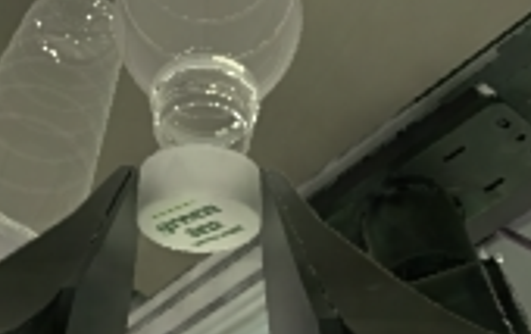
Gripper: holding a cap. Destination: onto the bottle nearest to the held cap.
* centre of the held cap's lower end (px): (199, 178)
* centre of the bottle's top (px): (203, 138)
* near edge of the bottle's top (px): (204, 100)
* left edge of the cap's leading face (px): (138, 176)
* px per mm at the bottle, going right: 3.8
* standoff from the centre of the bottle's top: 12.3 mm
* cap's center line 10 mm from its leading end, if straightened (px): (198, 209)
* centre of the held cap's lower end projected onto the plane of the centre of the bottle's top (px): (200, 145)
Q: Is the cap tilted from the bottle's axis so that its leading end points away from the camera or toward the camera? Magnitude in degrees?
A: toward, 14.7°
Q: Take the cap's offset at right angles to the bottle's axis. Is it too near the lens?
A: No
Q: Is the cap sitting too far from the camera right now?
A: Yes
